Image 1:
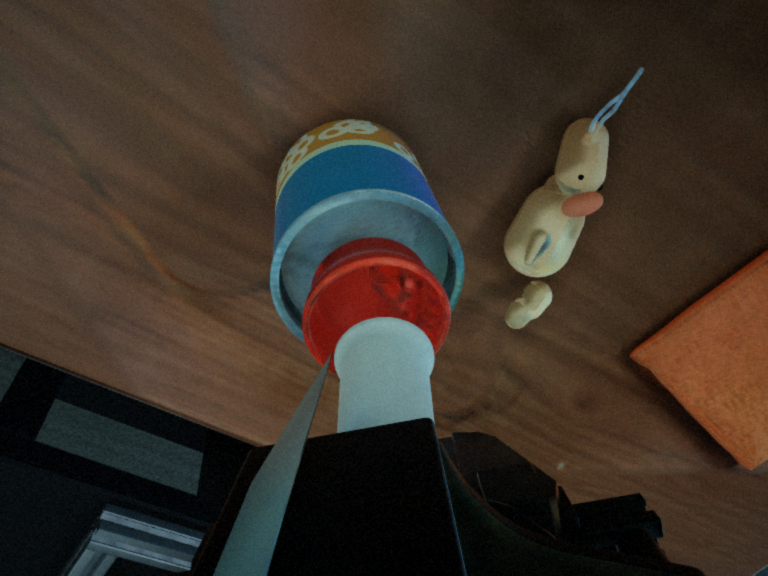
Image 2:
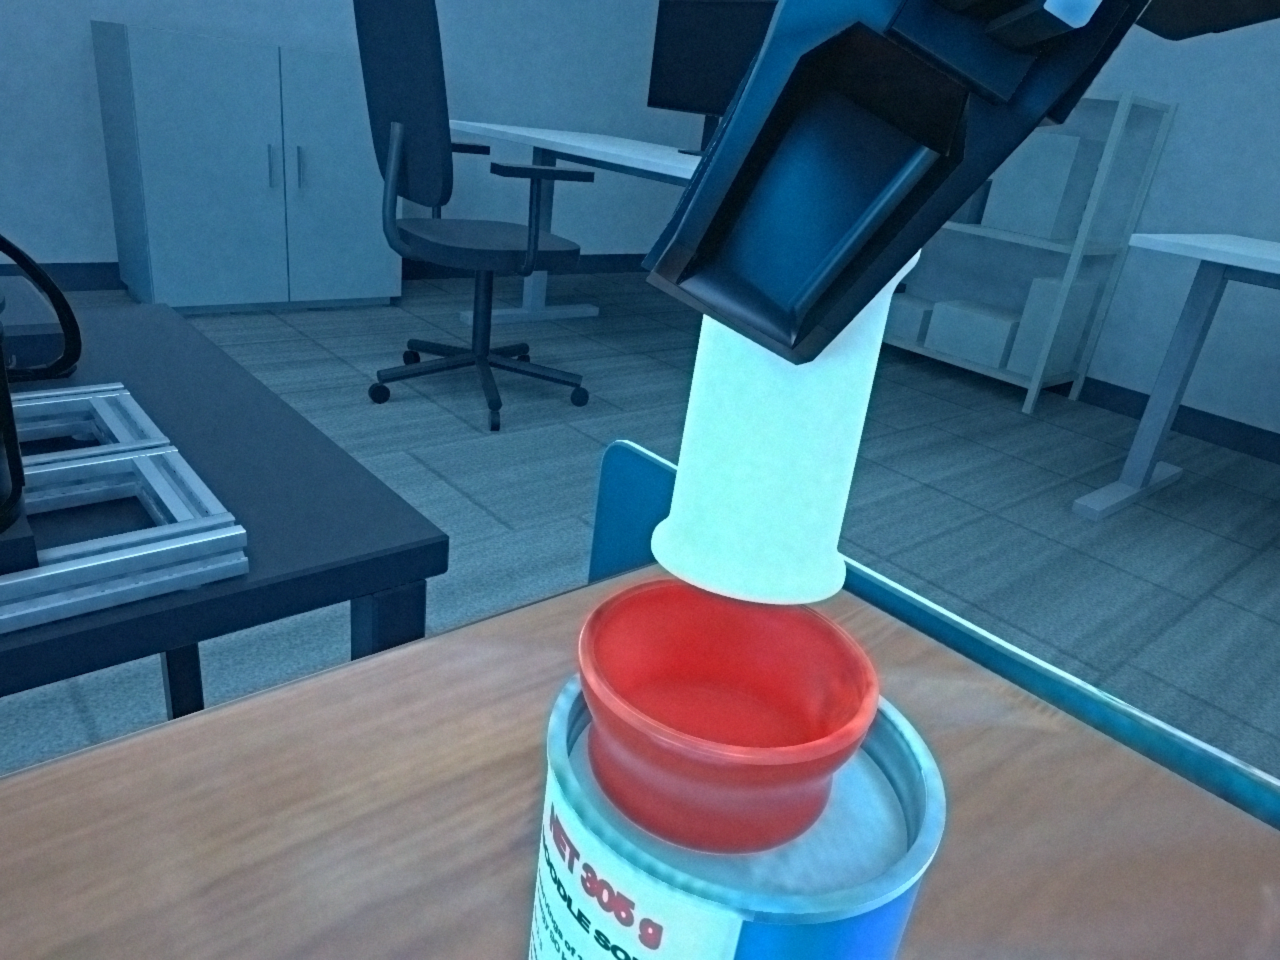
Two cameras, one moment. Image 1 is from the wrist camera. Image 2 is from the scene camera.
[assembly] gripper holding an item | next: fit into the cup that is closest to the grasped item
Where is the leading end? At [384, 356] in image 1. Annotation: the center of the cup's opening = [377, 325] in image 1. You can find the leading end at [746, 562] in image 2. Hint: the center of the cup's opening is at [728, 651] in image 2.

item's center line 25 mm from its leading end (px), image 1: [385, 416]
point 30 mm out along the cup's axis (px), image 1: [390, 387]
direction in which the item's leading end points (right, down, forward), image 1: [-0.02, -0.53, 0.85]
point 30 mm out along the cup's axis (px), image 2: [762, 479]
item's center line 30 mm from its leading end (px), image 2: [783, 366]
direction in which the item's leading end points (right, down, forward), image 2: [-0.14, 0.94, 0.30]
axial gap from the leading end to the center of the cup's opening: 1.63 cm
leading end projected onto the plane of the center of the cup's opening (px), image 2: [728, 651]
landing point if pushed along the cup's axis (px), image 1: [377, 325]
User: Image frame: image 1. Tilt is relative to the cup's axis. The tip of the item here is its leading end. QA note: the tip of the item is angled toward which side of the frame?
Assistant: Right
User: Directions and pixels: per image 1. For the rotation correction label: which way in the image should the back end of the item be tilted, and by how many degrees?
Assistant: Right, 6°
